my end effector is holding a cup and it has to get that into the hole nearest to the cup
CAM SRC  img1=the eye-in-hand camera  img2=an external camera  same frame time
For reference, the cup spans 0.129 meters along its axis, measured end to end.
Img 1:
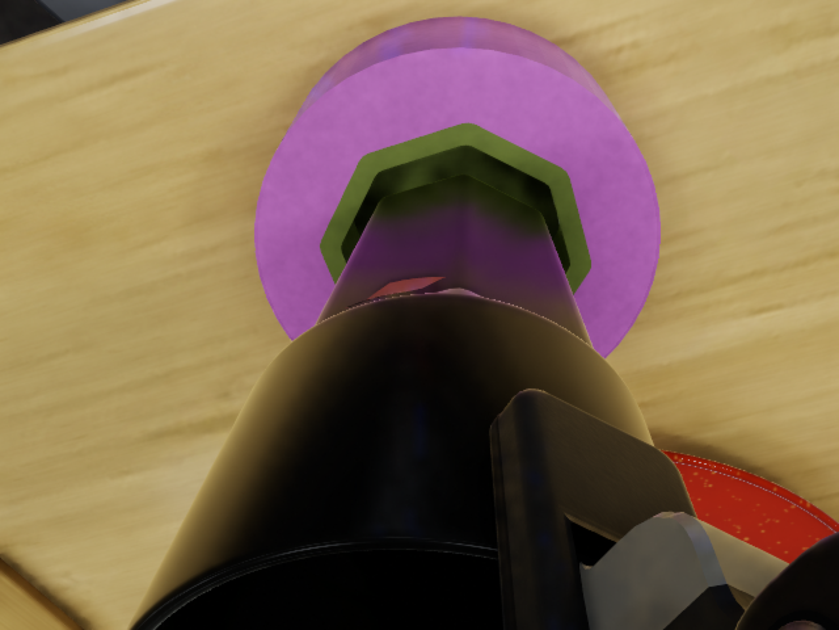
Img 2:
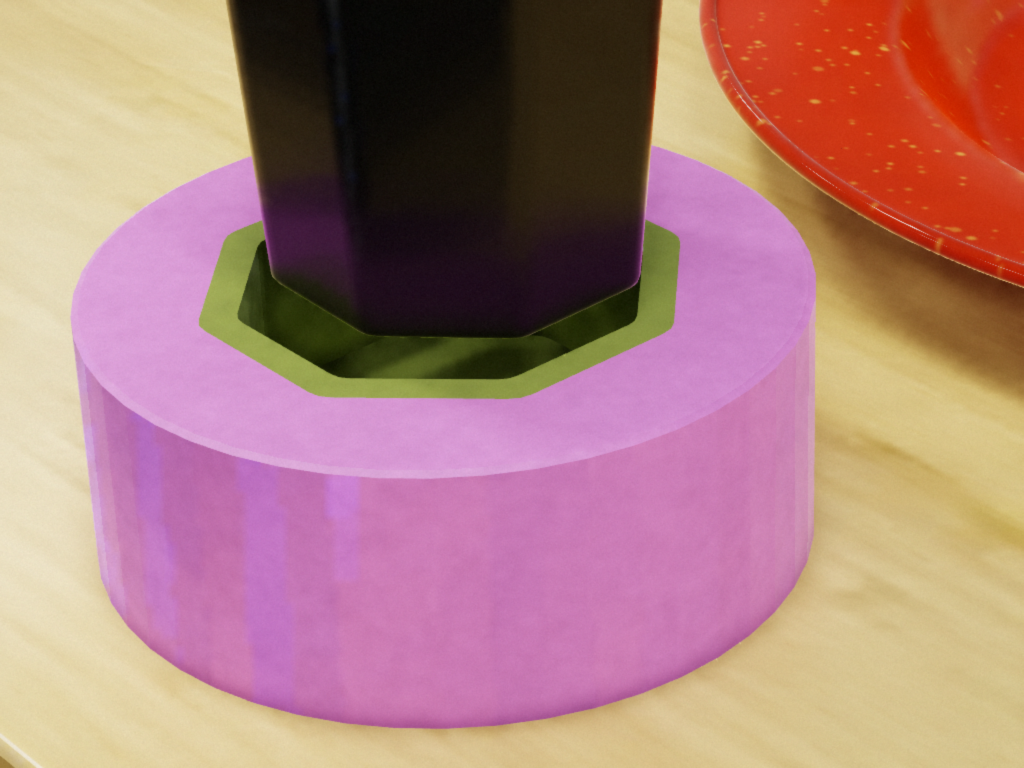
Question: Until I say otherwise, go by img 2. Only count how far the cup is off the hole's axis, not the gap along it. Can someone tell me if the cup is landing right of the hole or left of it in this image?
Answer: It's landing right of it.

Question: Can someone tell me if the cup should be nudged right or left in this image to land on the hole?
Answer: It should be nudged left.

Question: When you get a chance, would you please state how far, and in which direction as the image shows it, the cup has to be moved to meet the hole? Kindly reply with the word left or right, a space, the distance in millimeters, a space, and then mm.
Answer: left 2.7 mm

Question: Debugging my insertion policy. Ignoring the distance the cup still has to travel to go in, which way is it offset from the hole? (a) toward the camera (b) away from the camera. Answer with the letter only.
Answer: b

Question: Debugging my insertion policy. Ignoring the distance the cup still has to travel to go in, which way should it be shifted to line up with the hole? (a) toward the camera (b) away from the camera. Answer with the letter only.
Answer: a

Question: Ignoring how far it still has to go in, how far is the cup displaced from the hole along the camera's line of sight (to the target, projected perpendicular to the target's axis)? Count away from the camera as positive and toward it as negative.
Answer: +0.6 mm

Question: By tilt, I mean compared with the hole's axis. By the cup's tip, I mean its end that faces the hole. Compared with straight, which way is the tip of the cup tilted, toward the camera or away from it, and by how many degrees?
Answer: Away from the camera, 2.0°
